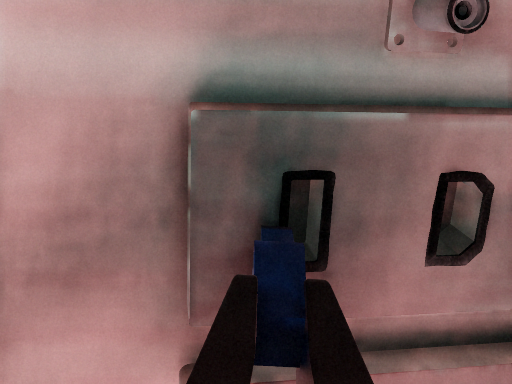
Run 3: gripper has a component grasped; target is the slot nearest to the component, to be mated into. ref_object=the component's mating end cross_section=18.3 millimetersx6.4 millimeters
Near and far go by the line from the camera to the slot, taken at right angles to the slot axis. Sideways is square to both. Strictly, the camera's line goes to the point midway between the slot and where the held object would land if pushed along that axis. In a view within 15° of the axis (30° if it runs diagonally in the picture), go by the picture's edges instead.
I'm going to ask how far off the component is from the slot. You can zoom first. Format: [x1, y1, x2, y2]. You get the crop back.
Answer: [180, 124, 440, 384]
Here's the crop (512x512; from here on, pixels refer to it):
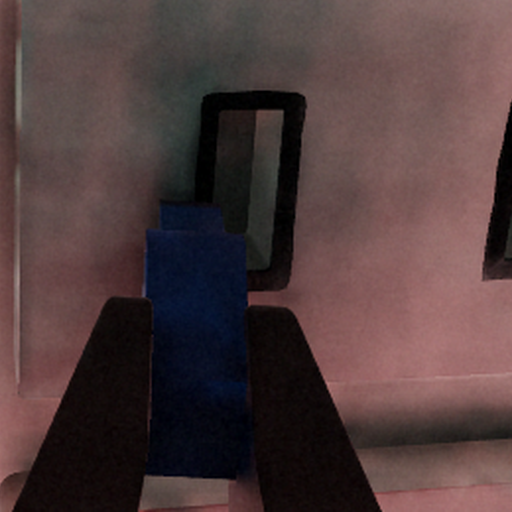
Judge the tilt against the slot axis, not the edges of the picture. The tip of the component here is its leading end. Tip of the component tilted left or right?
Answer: Right
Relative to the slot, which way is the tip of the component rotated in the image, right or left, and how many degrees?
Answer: Right, 9.1 degrees
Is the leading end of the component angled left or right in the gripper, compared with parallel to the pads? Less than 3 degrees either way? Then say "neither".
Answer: neither
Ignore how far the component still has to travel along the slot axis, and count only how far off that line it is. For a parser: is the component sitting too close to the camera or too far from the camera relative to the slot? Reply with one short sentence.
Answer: It is too far from the camera.
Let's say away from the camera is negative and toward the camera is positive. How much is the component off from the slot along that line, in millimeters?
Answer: -3 mm
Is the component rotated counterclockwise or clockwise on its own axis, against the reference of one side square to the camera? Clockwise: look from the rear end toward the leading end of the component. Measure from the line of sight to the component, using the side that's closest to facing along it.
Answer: Clockwise
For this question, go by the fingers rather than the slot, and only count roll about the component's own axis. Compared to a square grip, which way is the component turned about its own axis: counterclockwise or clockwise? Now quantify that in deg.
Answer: Counterclockwise, 0.5 degrees
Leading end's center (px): (184, 279)
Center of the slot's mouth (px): (246, 193)
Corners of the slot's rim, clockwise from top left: (218, 109), (286, 108), (271, 272), (206, 274)
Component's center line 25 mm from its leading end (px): (192, 416)
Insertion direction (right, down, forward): [-0.17, -0.32, 0.93]
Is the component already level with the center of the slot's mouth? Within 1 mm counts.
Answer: No
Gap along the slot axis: 5 mm
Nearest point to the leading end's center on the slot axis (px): (257, 209)
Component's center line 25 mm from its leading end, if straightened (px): (243, 410)
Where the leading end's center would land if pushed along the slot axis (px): (175, 260)
